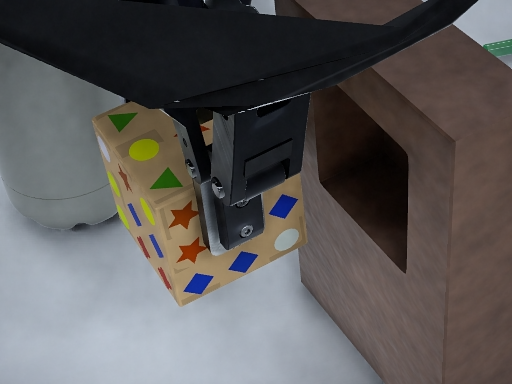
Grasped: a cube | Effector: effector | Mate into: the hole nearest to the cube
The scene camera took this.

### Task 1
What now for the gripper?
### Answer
Move the cube 19 mm toward the bottom of the picture and 25 mm to the near side. Then guide it straight in.
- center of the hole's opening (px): [358, 168]
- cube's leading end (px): [267, 151]
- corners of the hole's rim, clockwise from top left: [310, 59], [408, 151], [407, 277], [318, 182]
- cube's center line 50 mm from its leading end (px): [145, 208]
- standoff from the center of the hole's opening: 20 mm
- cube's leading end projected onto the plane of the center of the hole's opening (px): [313, 131]
